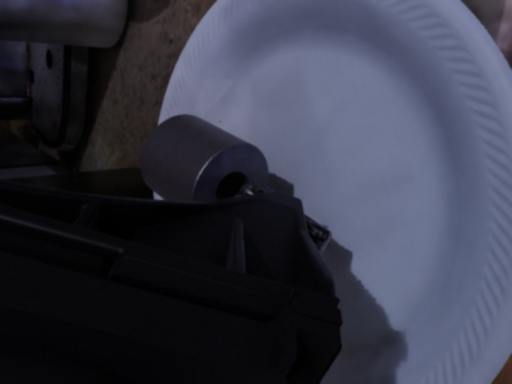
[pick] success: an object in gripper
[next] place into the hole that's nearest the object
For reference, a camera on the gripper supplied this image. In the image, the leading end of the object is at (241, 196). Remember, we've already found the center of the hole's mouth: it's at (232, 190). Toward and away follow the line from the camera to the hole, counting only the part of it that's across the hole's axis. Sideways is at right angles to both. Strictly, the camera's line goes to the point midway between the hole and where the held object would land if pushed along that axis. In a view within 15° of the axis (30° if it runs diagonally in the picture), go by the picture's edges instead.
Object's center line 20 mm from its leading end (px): (282, 223)
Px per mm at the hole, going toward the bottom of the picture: 2.4
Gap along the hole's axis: 6.1 mm
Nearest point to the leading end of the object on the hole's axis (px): (242, 196)
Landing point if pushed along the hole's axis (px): (232, 190)

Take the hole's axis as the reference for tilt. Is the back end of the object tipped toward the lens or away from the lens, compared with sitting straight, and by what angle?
Away from the lens, 22.7°

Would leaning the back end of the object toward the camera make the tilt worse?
No
